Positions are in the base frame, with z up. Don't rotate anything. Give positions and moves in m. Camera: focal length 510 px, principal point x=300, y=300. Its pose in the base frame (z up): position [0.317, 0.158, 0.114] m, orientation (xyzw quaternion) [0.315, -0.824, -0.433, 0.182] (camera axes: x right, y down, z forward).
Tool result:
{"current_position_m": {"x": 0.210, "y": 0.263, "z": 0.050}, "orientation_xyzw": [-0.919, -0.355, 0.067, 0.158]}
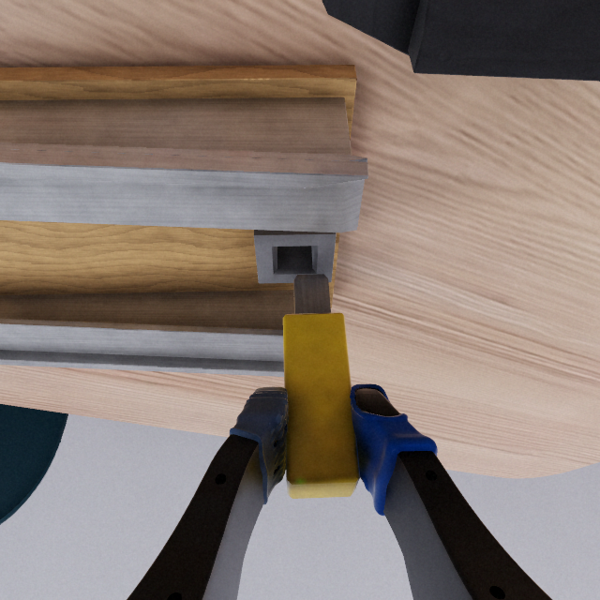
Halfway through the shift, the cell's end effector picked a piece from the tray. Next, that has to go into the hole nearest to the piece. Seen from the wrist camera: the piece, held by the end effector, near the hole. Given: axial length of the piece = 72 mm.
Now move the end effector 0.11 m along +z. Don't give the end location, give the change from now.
{"x": 0.000, "y": 0.000, "z": 0.110}
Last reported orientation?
[-0.919, -0.355, 0.067, 0.158]
